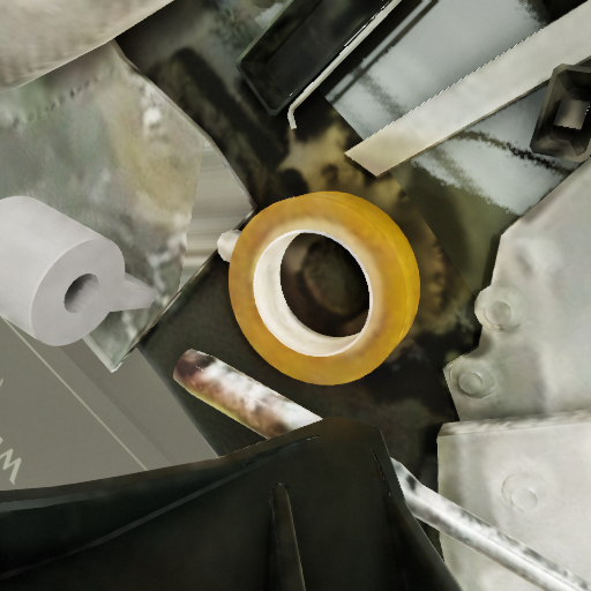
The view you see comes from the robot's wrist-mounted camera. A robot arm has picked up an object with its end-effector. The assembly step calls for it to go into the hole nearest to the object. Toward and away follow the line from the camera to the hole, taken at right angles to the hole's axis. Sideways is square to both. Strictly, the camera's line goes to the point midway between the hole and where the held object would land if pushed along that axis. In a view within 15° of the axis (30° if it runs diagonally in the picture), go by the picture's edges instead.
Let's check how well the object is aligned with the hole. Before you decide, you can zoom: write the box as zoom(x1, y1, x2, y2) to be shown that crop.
zoom(10, 210, 360, 560)
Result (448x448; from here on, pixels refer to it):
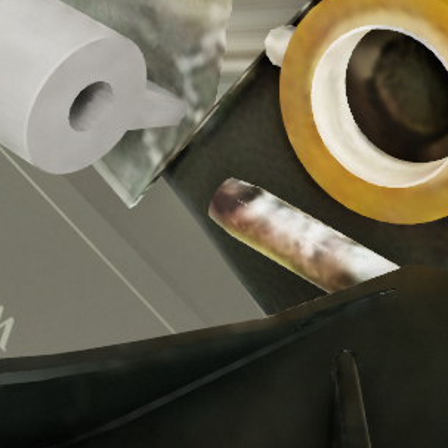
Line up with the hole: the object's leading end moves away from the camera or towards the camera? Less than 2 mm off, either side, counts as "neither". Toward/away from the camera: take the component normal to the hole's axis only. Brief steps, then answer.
Leading end at (223, 197), hole at (91, 106)
Gap along the axis ≈ 34.9 mm
Pushed straight in, it lands at (96, 120)
Its miss has a component of 11.6 px away from the camera
Scale that way ≈ 2.88 px/mm
Offset = 11.6 / 2.88 = 4.0 mm
Answer: towards
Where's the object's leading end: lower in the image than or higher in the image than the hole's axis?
lower
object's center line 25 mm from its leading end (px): (327, 258)
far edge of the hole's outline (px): (106, 115)
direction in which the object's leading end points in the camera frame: [-0.85, -0.42, 0.31]
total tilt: 1°
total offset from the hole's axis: 4.5 mm
